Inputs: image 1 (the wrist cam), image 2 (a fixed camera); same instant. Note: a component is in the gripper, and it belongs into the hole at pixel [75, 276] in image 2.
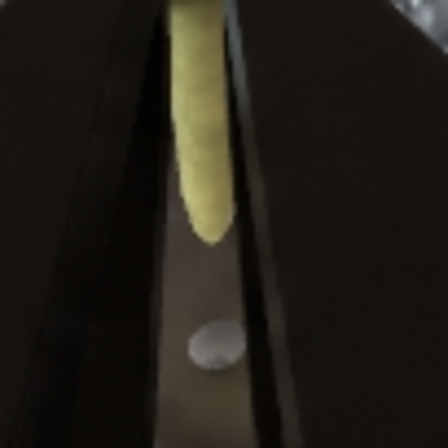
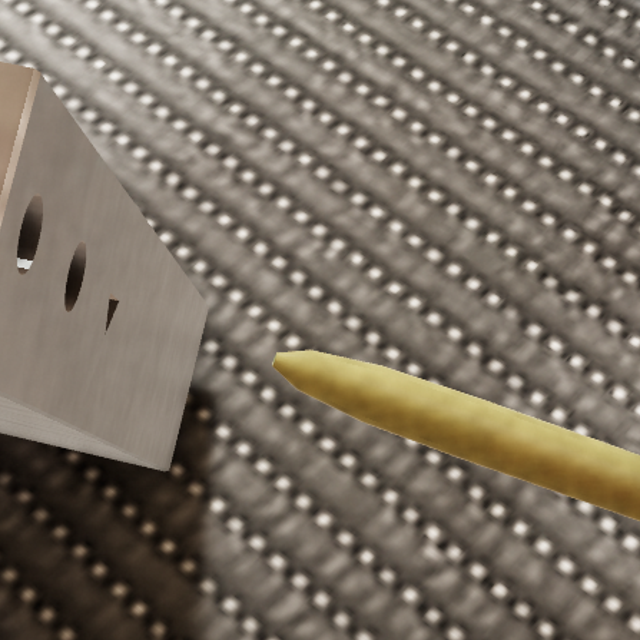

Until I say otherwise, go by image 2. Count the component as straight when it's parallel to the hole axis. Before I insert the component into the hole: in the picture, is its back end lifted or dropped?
Dropped
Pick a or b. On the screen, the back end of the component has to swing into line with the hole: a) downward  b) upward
b
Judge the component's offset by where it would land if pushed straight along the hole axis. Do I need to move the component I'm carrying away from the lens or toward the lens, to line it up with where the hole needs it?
I need to move it toward the lens.
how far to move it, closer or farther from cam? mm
closer, 6.5 mm
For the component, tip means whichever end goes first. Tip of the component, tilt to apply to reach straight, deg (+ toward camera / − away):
-14°
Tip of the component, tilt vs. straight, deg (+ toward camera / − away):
14°
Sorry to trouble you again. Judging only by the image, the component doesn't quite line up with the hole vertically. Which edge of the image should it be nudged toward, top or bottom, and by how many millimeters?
Top, 3.8 mm
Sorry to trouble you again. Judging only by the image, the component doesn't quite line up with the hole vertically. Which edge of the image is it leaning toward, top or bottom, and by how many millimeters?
Bottom, 3.8 mm
